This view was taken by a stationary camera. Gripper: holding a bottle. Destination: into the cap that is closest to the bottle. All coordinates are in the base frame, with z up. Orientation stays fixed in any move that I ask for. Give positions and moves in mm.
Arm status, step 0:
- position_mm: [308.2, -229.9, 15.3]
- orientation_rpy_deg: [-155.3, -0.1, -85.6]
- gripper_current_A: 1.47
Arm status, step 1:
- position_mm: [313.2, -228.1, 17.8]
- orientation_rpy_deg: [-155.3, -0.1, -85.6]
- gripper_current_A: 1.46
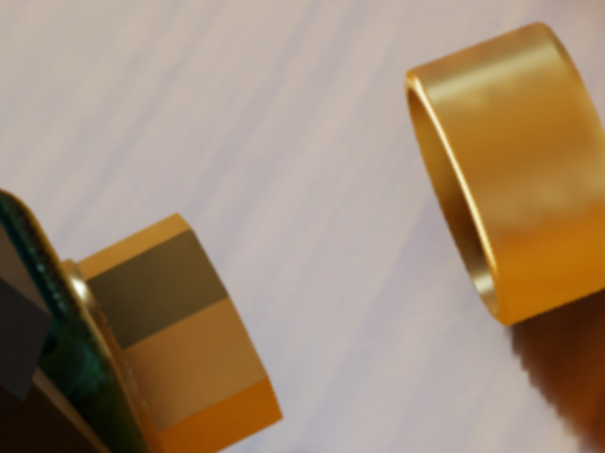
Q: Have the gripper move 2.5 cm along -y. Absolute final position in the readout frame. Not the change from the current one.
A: [313.2, -253.1, 17.8]
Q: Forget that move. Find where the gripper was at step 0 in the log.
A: [308.2, -229.9, 15.3]
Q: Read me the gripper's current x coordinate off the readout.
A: 313.2
